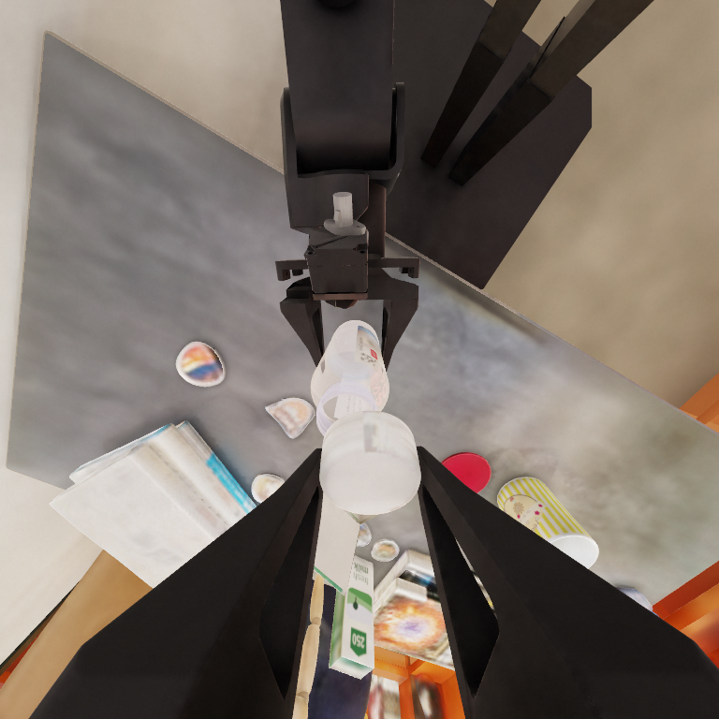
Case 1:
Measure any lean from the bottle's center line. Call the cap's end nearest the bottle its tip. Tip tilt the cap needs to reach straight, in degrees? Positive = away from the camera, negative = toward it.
+7°
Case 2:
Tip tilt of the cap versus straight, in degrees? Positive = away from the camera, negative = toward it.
-7°
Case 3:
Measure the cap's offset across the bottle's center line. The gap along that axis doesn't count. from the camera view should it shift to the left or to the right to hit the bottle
to the left
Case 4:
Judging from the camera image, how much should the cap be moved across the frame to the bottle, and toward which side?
11.9 mm toward the left
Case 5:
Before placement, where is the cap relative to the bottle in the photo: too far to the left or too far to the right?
It's too far to the right.
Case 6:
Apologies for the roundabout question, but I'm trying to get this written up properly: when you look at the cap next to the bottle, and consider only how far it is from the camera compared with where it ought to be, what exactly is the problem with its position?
It's too close to the camera
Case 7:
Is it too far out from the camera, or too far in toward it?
Too far in toward the camera, 4.1 mm.
